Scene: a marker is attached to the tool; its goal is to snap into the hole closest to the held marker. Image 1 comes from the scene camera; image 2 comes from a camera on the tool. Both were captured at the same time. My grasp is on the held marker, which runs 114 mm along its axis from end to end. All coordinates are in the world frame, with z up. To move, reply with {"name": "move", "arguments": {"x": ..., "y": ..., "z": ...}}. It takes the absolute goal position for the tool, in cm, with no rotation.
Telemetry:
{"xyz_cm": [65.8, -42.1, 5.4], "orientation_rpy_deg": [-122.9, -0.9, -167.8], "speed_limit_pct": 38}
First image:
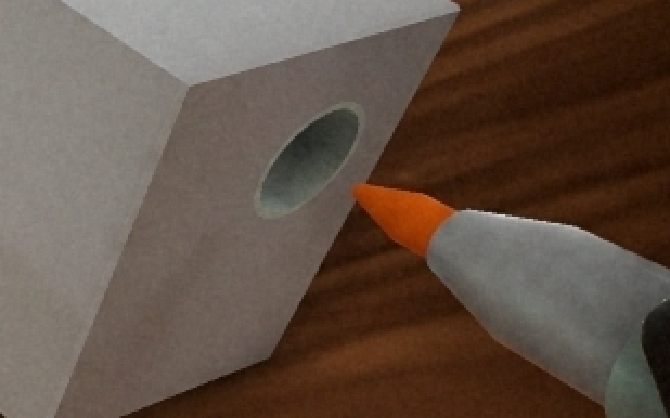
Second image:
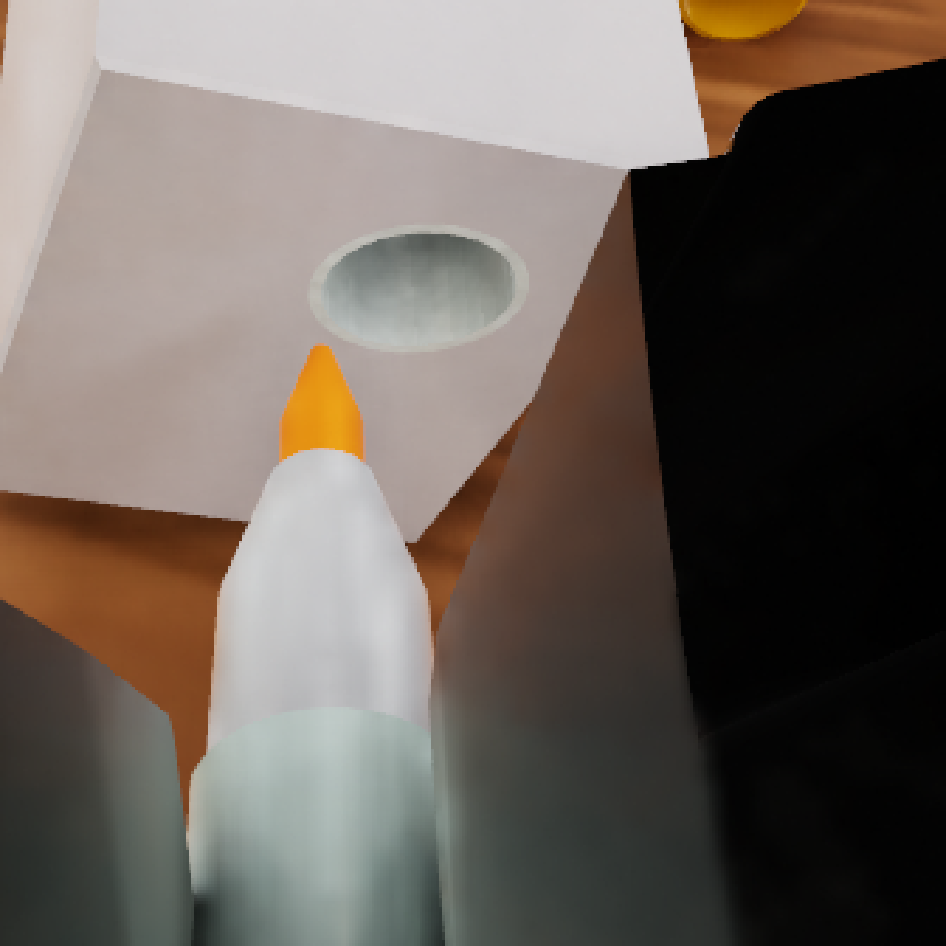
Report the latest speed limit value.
38%
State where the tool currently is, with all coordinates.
[65.8, -42.1, 5.4]
